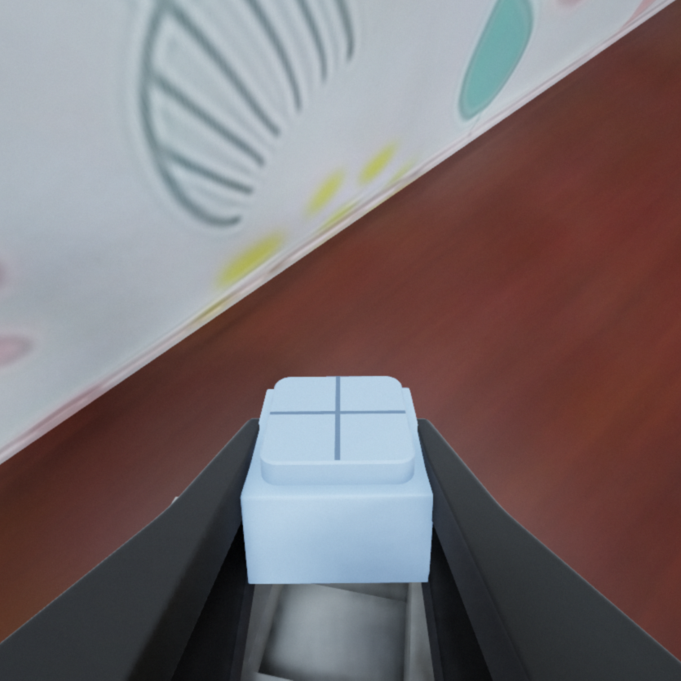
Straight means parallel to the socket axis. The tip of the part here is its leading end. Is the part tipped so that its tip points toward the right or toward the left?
Its tip points toward the right.

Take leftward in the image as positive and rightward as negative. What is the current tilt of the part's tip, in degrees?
-4.3°

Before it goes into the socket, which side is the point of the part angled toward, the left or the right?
It's angled toward the right.

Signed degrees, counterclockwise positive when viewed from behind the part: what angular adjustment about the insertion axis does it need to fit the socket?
-9.2

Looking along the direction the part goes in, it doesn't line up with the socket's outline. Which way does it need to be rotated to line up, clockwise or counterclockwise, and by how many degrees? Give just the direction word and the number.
clockwise 9.2

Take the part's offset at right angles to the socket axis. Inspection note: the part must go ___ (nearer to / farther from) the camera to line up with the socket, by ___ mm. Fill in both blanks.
Farther from, 2 mm

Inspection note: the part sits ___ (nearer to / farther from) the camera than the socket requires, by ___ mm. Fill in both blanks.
Nearer to, 2 mm

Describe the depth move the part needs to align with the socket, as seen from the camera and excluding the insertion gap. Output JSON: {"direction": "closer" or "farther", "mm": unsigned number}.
{"direction": "farther", "mm": 2}

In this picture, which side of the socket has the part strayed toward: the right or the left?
It has strayed toward the left.
